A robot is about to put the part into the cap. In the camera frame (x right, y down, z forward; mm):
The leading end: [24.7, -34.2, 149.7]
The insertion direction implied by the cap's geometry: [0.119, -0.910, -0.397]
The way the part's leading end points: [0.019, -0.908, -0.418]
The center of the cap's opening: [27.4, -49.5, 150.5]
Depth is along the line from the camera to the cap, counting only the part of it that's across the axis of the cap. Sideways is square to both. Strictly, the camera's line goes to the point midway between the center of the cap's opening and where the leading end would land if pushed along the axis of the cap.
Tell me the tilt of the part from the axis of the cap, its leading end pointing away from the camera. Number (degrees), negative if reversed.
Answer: -2
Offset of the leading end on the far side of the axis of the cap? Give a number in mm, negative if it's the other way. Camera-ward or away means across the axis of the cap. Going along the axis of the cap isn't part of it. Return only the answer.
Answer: -7
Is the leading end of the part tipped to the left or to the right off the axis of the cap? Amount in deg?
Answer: Left, 5 degrees
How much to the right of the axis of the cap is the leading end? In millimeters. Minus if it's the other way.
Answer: 0
